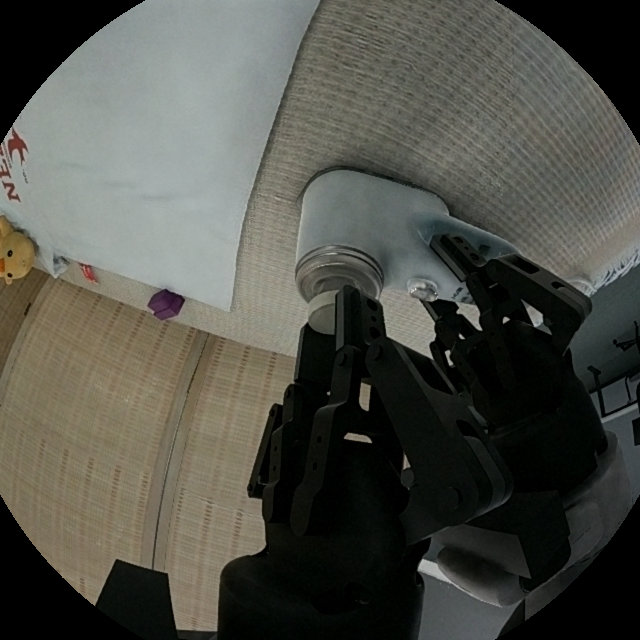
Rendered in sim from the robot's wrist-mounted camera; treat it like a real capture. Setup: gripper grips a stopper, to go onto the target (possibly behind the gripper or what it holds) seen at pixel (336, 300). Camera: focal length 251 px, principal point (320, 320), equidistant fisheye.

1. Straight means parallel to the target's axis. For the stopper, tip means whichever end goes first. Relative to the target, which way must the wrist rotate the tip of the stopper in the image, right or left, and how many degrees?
Right, 11 degrees

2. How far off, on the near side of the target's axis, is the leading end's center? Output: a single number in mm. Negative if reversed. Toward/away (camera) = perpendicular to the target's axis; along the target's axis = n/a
+2.8

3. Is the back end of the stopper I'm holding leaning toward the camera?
Yes.

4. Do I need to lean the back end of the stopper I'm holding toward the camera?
No.
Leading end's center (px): (334, 308)
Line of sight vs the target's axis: 53 degrees
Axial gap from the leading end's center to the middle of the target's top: 7.6 mm
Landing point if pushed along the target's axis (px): (335, 297)
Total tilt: 12 degrees
